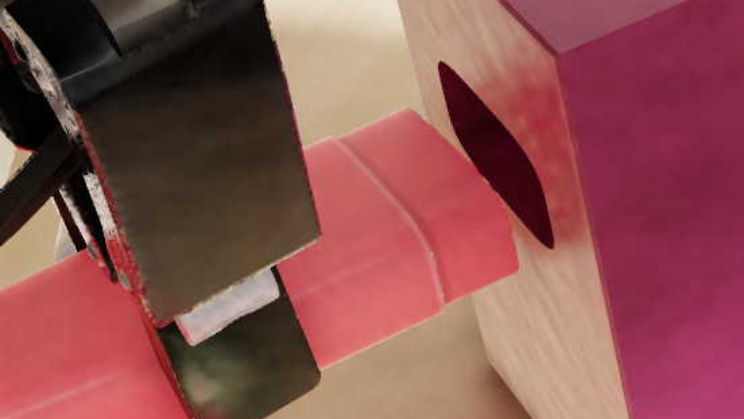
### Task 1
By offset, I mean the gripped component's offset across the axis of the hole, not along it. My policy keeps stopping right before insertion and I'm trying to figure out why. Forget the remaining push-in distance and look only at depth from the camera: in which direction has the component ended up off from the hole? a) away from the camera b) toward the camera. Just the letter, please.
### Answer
a

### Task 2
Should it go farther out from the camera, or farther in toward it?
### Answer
Farther in toward the camera, 16.3 mm.

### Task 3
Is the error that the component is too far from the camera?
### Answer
Yes

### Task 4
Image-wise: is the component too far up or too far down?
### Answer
Too far down

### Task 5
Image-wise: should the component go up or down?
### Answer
Up

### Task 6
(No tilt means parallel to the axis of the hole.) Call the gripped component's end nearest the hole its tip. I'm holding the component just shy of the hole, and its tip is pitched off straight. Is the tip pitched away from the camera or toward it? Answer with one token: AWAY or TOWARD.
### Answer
AWAY

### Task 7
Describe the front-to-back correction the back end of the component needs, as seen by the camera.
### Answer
Leaning away from the camera

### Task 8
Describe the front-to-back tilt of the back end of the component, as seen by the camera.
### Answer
Leaning toward the camera
